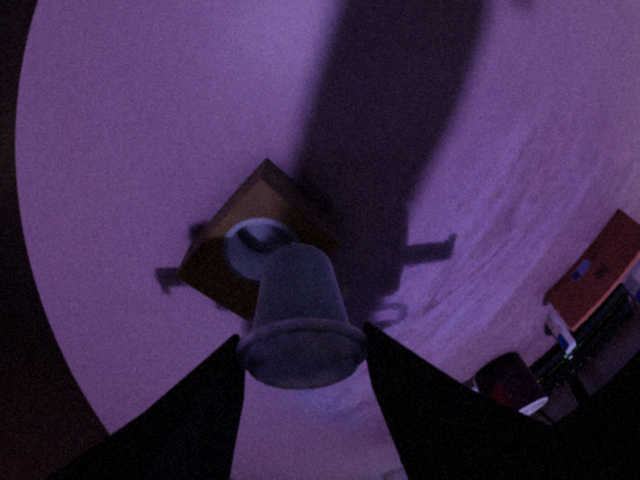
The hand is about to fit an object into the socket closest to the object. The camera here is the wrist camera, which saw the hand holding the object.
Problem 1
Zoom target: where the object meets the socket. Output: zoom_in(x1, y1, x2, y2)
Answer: zoom_in(170, 120, 490, 440)
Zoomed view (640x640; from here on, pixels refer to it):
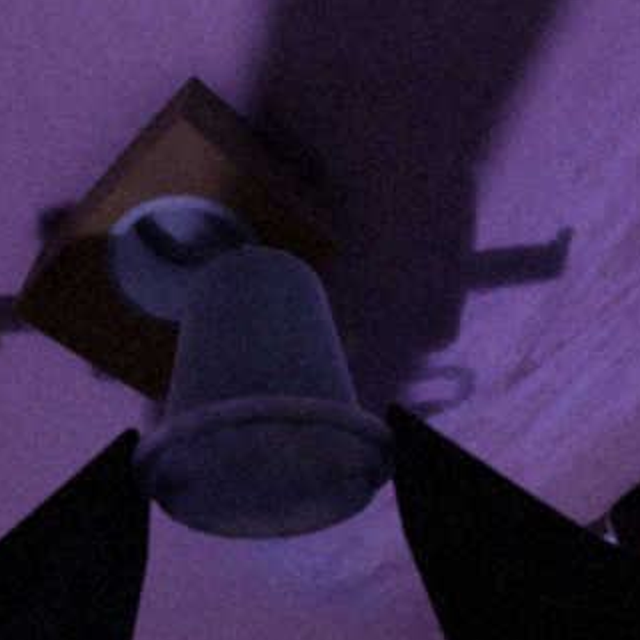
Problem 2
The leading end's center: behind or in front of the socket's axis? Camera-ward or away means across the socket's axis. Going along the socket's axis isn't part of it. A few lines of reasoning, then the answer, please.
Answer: Leading end at (255, 293), socket at (184, 269)
Gap along the axis ≈ 17.4 mm
Pushed straight in, it lands at (254, 241)
Its miss has a component of 32.3 px toward the viewer
Scale that way ≈ 3.84 px/mm
Offset = 32.3 / 3.84 = 8.4 mm
=> in front
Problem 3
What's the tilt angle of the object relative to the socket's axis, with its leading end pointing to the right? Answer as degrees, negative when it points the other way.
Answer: -2
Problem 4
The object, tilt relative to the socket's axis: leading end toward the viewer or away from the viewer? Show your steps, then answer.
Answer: If it were straight, the object would be seen about 39° from end-on
It's seen about 46° from end-on
Its rear end leans 46 - 39 = 7° away from the viewer, so its leading end points toward the viewer
=> toward
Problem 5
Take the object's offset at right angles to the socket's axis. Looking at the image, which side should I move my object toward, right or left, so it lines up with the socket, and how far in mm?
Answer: Left, 14.4 mm
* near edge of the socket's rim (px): (186, 206)
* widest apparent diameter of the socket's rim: 142 px
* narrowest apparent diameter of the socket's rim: 115 px
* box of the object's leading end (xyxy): [188, 243, 321, 336]
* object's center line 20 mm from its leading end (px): (260, 382)
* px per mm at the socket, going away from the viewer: 3.7
